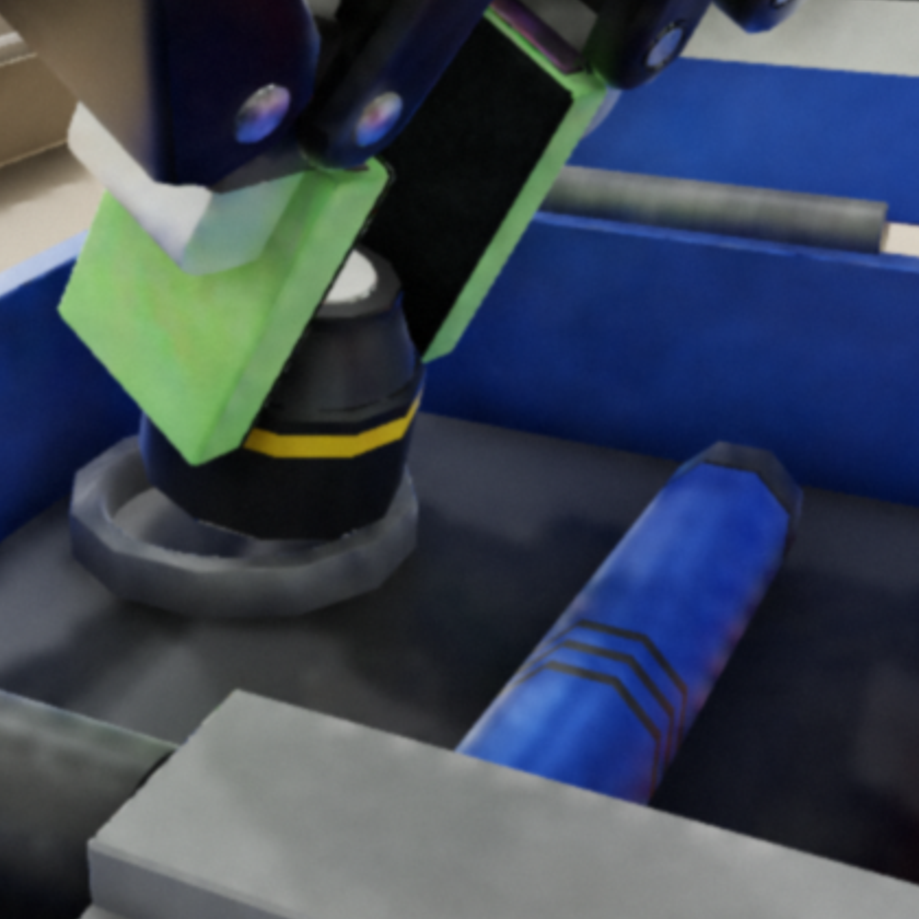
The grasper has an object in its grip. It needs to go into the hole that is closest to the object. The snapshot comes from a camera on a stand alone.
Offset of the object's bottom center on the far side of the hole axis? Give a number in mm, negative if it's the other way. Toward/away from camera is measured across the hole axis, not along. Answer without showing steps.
-3
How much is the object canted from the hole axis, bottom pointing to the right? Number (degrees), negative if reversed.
-9
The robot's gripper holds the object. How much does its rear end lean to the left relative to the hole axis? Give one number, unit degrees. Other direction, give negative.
-9
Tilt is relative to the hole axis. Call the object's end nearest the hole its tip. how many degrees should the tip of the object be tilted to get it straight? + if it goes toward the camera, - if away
+8°
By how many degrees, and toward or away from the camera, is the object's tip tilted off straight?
8 degrees, away from the camera.
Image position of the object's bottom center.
x=268, y=468
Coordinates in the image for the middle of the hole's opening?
x=242, y=486
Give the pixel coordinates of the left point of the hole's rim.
x=100, y=488
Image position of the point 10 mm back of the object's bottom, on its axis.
x=282, y=390
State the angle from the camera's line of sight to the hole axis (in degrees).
63°
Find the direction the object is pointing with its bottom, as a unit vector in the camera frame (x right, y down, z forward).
[-0.13, 0.84, 0.53]
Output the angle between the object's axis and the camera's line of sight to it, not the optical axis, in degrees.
57°
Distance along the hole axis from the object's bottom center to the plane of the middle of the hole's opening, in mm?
4 mm
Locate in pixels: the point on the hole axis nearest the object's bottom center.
x=241, y=456
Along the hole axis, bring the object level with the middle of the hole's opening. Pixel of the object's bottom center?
x=269, y=498
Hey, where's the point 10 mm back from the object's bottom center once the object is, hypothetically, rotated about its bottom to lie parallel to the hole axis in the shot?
x=267, y=384
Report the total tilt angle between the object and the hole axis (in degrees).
12°
